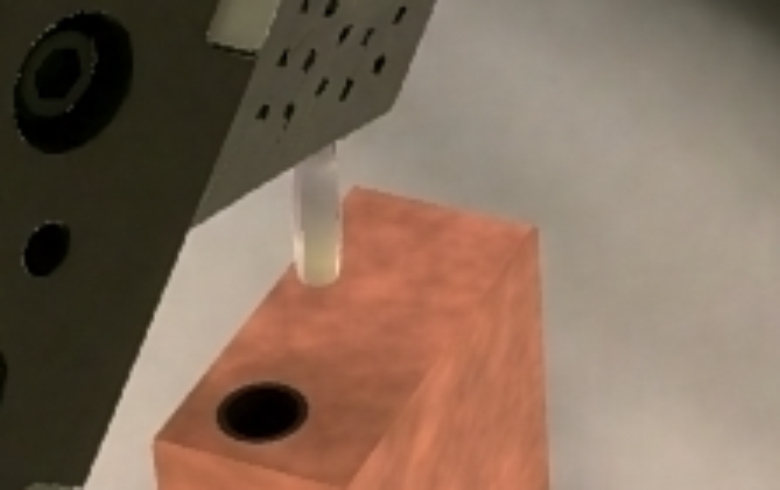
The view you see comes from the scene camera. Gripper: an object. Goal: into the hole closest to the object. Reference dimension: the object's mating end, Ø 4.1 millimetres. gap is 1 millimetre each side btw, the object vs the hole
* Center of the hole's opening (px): [262, 412]
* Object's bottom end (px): [318, 279]
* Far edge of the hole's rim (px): [260, 388]
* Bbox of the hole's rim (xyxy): [224, 388, 300, 437]
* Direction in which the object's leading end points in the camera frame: [0.00, 0.86, 0.52]
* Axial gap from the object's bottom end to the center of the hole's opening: 9.8 mm
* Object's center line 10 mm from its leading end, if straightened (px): [309, 178]
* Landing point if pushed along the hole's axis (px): [326, 375]
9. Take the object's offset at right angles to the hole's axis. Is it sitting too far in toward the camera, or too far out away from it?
Too far out away from it
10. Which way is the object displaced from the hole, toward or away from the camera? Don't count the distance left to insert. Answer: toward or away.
away
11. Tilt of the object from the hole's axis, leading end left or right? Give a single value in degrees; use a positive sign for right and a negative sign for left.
-4
